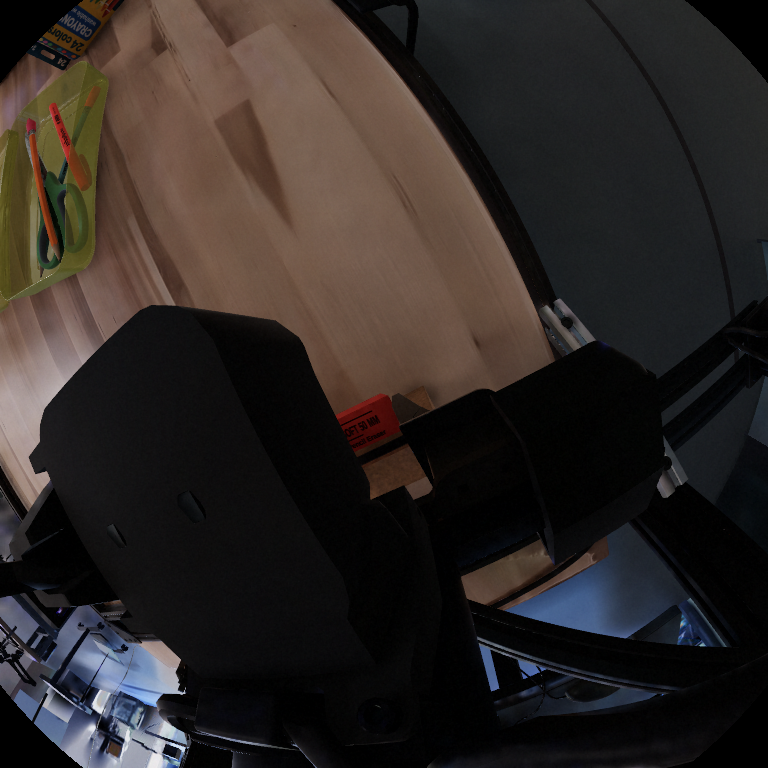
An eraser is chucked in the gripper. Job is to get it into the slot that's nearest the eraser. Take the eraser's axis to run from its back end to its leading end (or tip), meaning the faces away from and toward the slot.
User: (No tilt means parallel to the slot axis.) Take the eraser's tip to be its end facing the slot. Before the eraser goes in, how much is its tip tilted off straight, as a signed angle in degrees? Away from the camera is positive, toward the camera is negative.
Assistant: +5°
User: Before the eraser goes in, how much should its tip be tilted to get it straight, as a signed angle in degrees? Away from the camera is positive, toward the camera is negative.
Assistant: -5°
